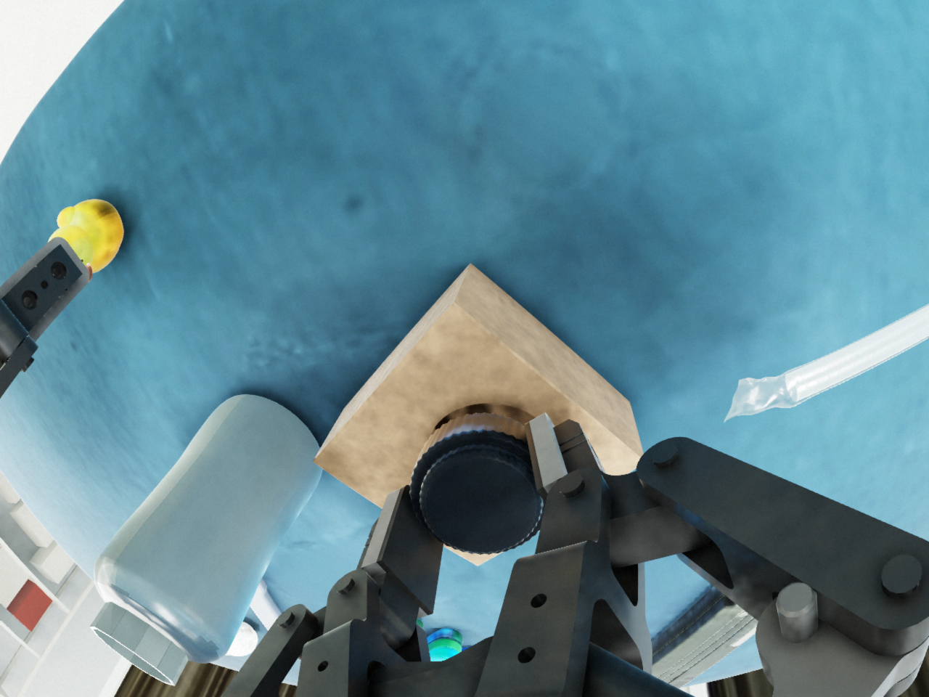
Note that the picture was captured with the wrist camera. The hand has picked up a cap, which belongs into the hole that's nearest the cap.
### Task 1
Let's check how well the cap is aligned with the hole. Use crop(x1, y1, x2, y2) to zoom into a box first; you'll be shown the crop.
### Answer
crop(370, 380, 590, 600)
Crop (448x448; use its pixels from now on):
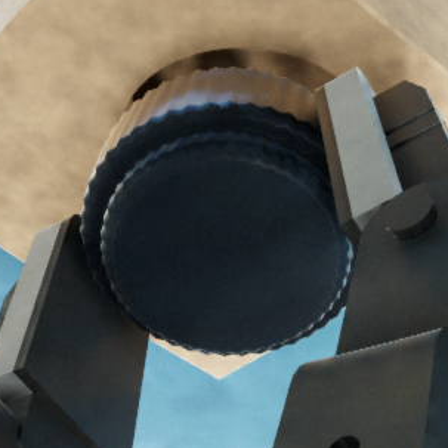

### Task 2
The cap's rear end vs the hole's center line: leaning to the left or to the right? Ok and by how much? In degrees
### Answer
1 degree right

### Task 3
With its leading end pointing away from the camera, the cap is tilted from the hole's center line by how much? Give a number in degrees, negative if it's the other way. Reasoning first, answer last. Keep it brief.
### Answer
If it were straight, the cap would be seen about 45° from end-on
It's seen about 28° from end-on
Its rear end leans 45 - 28 = 17° nearer to the camera, so its leading end points further from the camera
So: 17
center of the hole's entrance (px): (248, 156)
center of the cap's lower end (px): (231, 191)
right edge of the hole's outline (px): (380, 172)
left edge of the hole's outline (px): (117, 136)
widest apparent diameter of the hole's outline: 265 px
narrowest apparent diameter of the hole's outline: 195 px
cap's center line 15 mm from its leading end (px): (226, 241)
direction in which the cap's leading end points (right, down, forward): [0.09, -0.21, 0.97]
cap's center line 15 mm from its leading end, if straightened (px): (220, 264)
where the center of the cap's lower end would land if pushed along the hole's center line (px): (237, 154)
